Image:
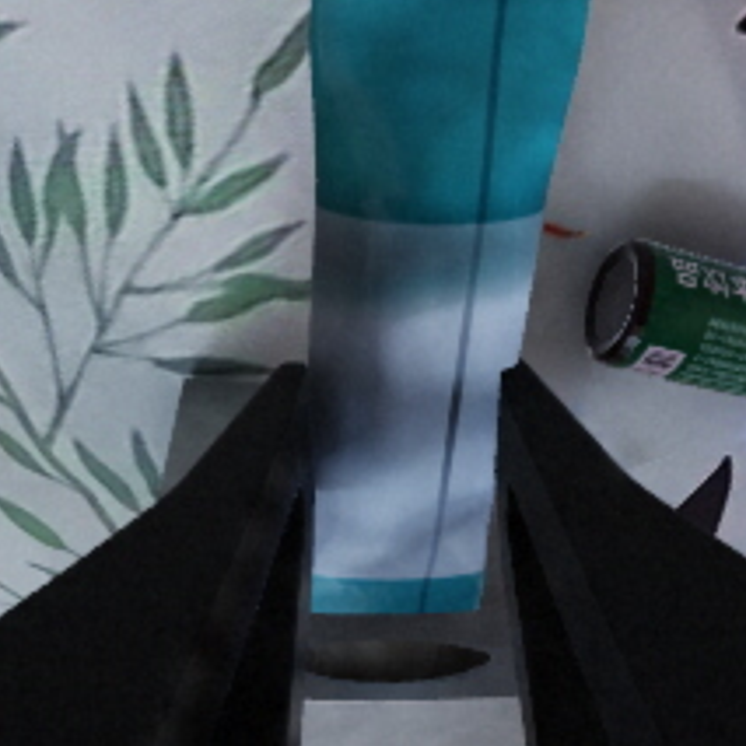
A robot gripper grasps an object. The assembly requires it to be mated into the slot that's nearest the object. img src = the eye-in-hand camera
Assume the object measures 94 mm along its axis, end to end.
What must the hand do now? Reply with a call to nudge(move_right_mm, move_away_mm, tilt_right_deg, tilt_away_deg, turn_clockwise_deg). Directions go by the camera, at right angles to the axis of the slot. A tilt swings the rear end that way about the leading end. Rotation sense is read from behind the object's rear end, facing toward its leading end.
nudge(0.5, -2.9, 0, 5, 0)
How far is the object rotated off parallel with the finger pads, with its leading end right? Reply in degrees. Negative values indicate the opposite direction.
-5
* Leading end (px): [389, 611]
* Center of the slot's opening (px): [387, 660]
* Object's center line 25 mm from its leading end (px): [400, 505]
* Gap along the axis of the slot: 9 mm
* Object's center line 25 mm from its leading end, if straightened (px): [401, 493]
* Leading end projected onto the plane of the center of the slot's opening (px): [385, 645]
